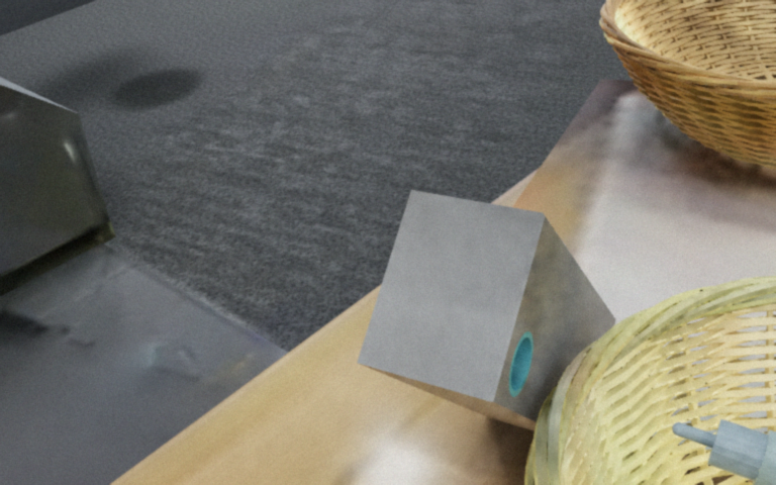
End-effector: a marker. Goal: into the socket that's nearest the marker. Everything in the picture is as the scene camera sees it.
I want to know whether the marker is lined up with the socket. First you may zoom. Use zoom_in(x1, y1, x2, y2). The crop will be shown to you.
zoom_in(296, 5, 776, 485)
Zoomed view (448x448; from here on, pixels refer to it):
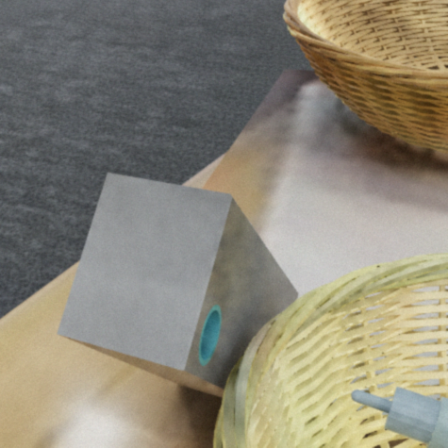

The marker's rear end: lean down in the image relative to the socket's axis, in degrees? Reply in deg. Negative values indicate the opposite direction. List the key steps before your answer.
Leading end at (351, 393)
10 mm back along its center line: (399, 410)
If it were straight, that would be at (400, 407)
The difference has a component of 3.6 px down in the image
At about 4.85 px/mm, that's 3.6 / 4.85 = 0.7 mm
Its rear end leans asin(0.7 / 10) = 4° that way, so its leading end points up in the image
Answer: 4

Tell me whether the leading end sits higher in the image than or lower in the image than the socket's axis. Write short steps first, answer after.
Leading end at (351, 393), socket at (210, 335)
Gap along the axis ≈ 33.8 mm
Pushed straight in, it lands at (202, 352)
Its miss has a component of 18.7 px down in the image
Scale that way ≈ 4.28 px/mm
Offset = 18.7 / 4.28 = 4.4 mm
Answer: Lower

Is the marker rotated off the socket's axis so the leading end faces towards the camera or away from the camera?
Towards

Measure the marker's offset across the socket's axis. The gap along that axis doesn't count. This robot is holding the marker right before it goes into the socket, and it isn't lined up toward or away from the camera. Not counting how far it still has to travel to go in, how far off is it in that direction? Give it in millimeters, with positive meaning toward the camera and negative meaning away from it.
+3.0 mm

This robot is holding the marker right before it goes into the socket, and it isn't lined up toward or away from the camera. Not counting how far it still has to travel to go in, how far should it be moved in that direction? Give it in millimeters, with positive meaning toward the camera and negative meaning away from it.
-3.0 mm
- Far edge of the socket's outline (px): (217, 337)
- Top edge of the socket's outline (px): (216, 310)
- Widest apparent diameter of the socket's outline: 51 px
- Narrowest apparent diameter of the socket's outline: 15 px
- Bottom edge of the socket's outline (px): (204, 360)
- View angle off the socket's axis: 74°
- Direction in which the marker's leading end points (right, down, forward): [-0.88, -0.27, 0.38]
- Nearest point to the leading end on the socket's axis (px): (357, 374)
